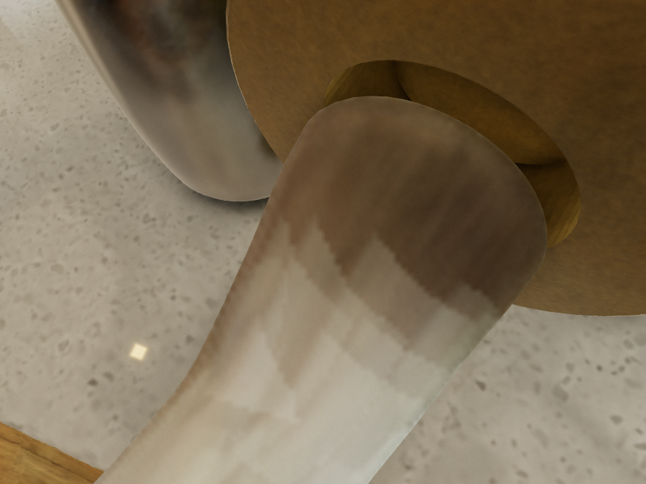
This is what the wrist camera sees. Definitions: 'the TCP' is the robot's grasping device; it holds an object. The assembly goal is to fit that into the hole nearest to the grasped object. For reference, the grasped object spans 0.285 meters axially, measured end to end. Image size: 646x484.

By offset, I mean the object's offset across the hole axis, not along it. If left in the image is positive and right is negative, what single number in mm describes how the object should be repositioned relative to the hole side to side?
-0.7 mm
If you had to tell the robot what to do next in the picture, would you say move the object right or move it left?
I'd say move it right.
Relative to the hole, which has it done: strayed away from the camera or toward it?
toward
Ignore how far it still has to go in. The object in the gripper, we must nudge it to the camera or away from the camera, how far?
Away from the camera, 1.8 mm.
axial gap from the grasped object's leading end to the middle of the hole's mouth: 0.38 cm
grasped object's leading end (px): (426, 179)
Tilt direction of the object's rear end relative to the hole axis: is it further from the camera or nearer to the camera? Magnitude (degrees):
further, 0.4 degrees
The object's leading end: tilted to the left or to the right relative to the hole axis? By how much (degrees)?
left, 0.1 degrees
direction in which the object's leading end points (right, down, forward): [0.55, -0.81, 0.22]
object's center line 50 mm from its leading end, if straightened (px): (272, 420)
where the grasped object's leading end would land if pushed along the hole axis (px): (436, 164)
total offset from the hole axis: 0.20 cm
